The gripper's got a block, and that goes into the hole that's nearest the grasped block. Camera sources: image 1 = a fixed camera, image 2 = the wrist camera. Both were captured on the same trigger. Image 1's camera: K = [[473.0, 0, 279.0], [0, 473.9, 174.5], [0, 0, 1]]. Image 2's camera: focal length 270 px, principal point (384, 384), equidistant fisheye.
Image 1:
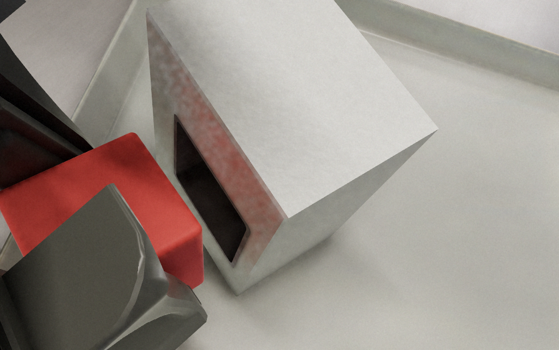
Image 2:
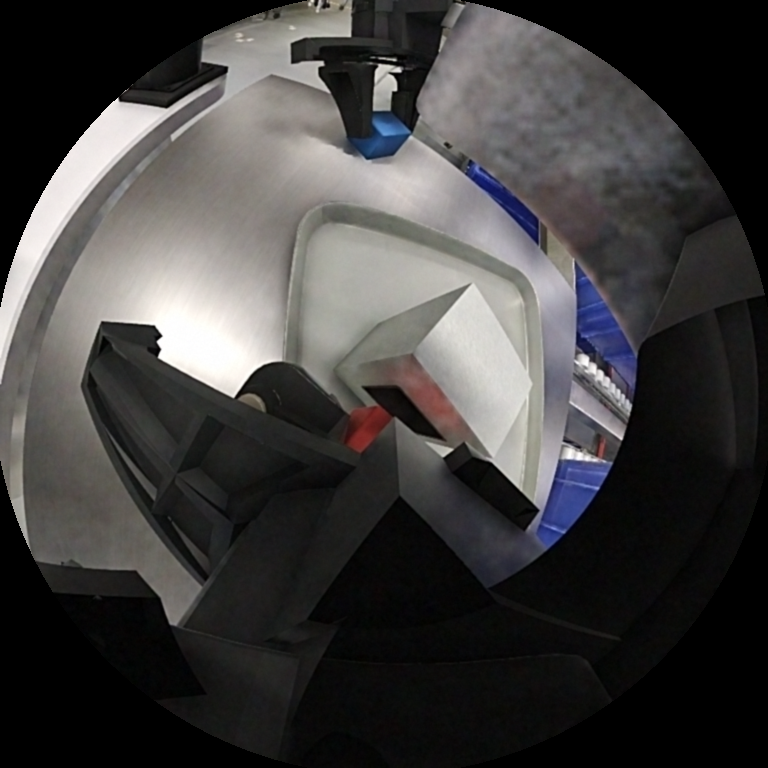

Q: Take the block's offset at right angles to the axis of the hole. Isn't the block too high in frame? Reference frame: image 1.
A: Yes
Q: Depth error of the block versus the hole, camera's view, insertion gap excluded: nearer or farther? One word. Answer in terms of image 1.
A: nearer
